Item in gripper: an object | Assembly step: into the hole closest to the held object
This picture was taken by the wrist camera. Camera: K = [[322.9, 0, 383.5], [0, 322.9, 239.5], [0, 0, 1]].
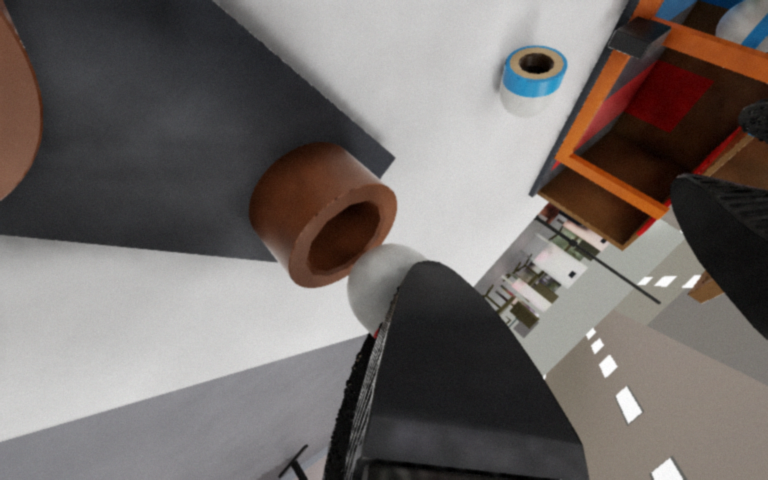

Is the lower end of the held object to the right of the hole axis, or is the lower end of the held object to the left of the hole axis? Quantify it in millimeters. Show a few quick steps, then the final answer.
Leading end at (361, 257), hole at (348, 240)
Gap along the axis ≈ 7.7 mm
Pushed straight in, it lands at (346, 241)
Its miss has a component of 2.5 px left
Scale that way ≈ 3.16 px/mm
Offset = 2.5 / 3.16 = 0.8 mm
=> left, 0.8 mm

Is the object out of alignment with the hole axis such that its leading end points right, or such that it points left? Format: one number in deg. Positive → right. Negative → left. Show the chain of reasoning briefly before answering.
Leading end at (361, 257)
10 mm back along its center line: (384, 280)
If it were straight, that would be at (382, 279)
The difference has a component of 0.7 px right
At about 3.38 px/mm, that's 0.7 / 3.38 = 0.2 mm
Its tail end leans asin(0.2 / 10) = 1° that way, so its leading end points left
=> -1

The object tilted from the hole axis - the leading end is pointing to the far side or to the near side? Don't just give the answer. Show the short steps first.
If it were straight, the object would be seen about 64° from end-on
It's seen about 74° from end-on
Its tail end leans 74 - 64 = 10° to the far side, so its leading end points to the near side
=> near side

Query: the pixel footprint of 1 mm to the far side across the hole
1.6

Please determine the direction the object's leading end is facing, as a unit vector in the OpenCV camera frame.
[-0.70, -0.67, 0.27]

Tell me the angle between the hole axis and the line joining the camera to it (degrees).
60°
